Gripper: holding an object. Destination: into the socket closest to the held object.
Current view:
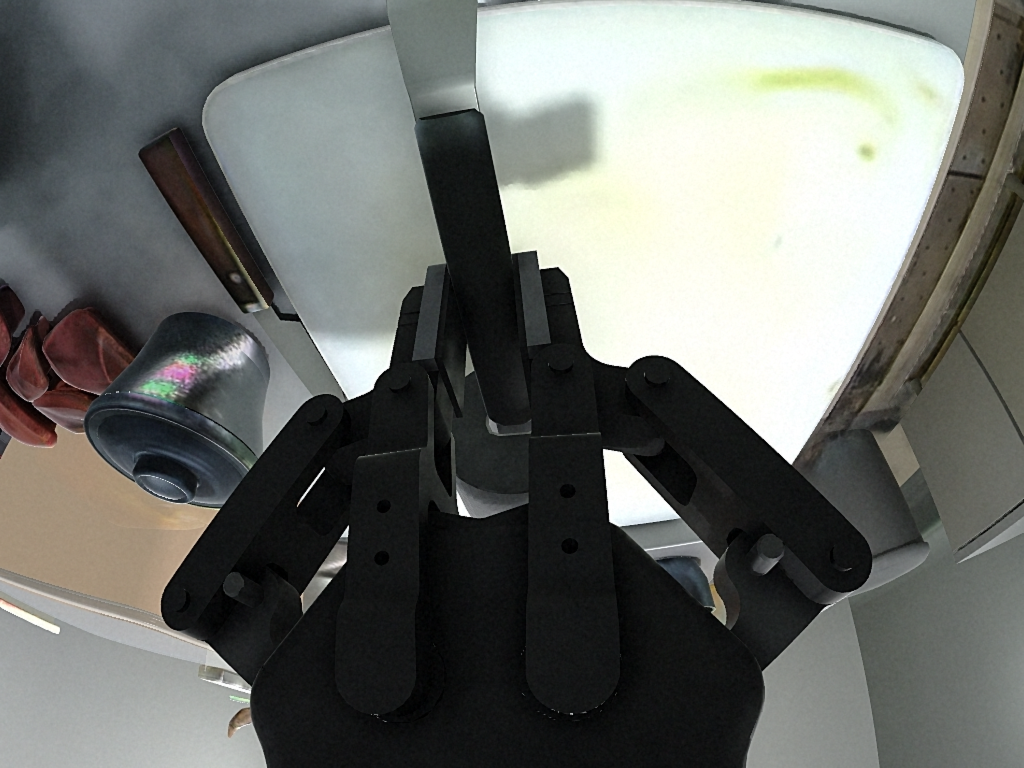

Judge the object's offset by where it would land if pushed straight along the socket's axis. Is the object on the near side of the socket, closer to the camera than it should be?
Yes
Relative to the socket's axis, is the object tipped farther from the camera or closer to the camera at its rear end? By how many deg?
farther, 4°
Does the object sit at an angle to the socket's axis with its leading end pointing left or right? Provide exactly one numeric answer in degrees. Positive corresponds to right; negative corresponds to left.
+1
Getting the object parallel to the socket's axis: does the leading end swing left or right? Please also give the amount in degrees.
left, 1°
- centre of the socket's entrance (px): (514, 419)
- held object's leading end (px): (513, 417)
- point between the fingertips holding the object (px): (488, 299)
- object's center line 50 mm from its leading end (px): (488, 301)
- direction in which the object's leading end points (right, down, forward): [0.14, 0.67, 0.73]
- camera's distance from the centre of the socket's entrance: 18.3 cm
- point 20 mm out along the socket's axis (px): (507, 386)
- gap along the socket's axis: 13.2 mm
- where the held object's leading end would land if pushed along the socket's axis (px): (518, 437)
